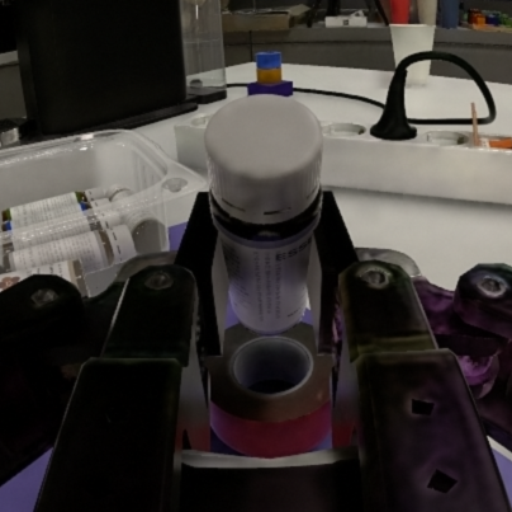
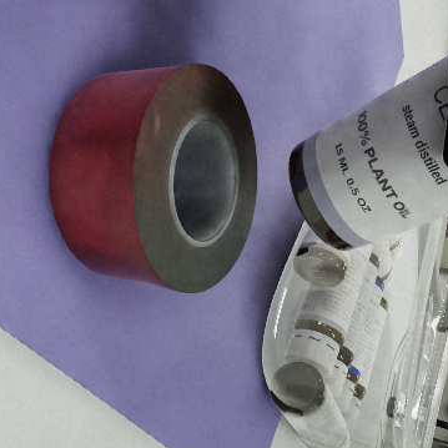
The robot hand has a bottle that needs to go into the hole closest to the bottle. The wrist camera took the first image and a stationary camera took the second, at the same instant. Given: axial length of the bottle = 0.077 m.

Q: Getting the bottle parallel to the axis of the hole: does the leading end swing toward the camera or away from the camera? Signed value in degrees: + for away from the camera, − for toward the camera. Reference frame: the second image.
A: -10
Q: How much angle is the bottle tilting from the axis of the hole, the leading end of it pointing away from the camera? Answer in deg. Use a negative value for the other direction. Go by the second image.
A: 10
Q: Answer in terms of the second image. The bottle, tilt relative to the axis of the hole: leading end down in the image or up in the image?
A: down
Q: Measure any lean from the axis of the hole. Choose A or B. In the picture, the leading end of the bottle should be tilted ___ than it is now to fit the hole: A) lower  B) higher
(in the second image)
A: B
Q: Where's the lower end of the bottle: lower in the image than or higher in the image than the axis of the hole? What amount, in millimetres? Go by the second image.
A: lower, 2.3 mm
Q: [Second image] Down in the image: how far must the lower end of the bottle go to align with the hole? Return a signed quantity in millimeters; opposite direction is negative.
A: -2.3
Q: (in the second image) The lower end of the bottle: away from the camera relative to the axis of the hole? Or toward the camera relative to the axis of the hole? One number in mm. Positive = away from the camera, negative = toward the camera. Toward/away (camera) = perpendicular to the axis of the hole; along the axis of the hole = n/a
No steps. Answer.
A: 0.5
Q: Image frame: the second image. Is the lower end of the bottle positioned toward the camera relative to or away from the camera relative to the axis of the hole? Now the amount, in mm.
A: away, 0.5 mm
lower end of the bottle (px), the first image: [269, 303]
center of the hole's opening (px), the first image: [271, 364]
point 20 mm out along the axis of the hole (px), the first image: [269, 323]
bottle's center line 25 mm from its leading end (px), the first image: [268, 268]
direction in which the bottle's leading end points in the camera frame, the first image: [0.03, 0.69, 0.72]
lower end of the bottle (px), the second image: [322, 197]
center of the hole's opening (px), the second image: [207, 181]
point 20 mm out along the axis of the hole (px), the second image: [290, 184]
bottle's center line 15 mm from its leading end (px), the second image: [395, 163]
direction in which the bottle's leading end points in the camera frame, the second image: [-0.65, 0.33, 0.69]
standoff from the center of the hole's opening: 26.6 mm
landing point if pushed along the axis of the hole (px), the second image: [207, 191]
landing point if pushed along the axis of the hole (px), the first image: [272, 359]
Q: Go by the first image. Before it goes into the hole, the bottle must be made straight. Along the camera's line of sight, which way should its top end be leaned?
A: Away from the camera
